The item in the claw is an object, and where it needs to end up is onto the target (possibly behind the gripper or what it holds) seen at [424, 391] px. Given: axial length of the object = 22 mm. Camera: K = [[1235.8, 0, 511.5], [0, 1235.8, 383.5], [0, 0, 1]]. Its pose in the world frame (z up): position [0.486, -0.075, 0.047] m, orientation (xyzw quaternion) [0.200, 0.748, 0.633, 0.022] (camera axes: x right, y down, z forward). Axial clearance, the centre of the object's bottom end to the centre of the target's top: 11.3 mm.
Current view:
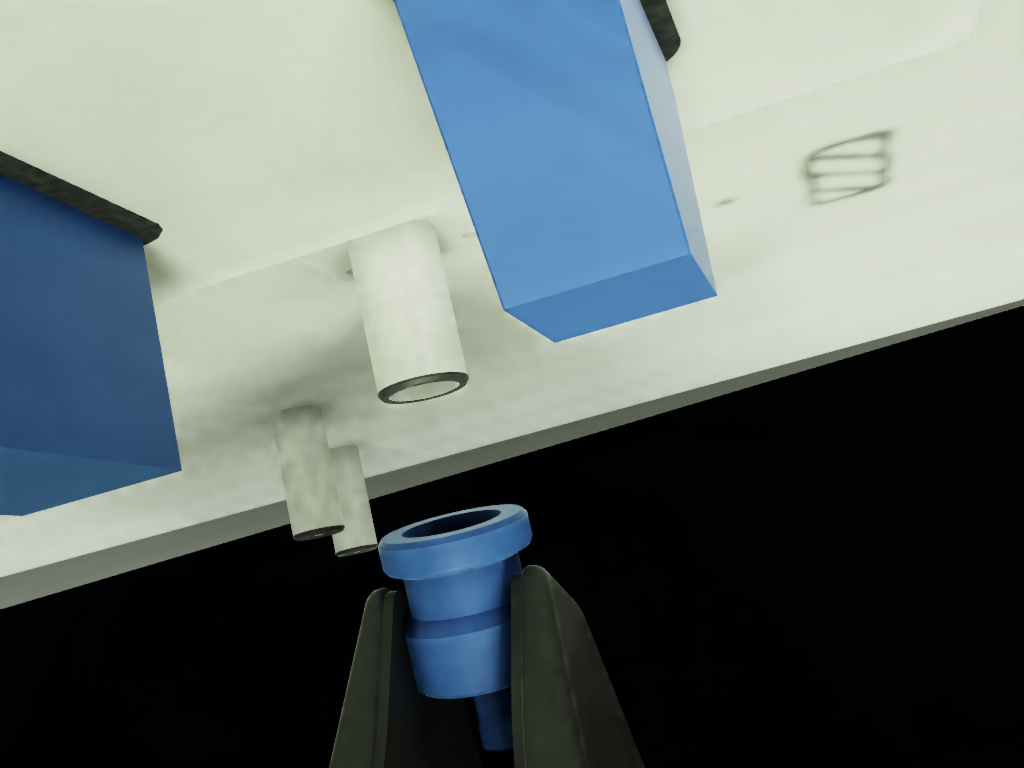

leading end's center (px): x=451, y=523
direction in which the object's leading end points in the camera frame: [-0.22, -0.97, -0.06]
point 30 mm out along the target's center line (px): x=496, y=726
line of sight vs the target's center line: 78°
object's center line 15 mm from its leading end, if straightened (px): x=485, y=680
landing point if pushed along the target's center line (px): x=427, y=409
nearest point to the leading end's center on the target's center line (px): x=450, y=513
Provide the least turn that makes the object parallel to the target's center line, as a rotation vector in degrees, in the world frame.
[14, -5, 0]
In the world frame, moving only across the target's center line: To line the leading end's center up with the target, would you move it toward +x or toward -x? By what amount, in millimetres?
3.2 mm -x
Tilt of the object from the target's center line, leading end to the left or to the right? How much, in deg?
1° left
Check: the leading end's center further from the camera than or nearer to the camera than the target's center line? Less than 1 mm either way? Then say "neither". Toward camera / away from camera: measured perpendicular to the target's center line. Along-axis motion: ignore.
further
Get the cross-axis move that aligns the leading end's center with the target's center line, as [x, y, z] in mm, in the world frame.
[-3.2, -7.9, 0.0]
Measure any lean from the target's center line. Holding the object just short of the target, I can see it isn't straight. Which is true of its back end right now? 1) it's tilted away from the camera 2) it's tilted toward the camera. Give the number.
1
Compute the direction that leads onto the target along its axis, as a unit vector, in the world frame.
[0.00, 0.00, -1.00]
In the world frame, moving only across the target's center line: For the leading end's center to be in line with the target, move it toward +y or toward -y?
-y
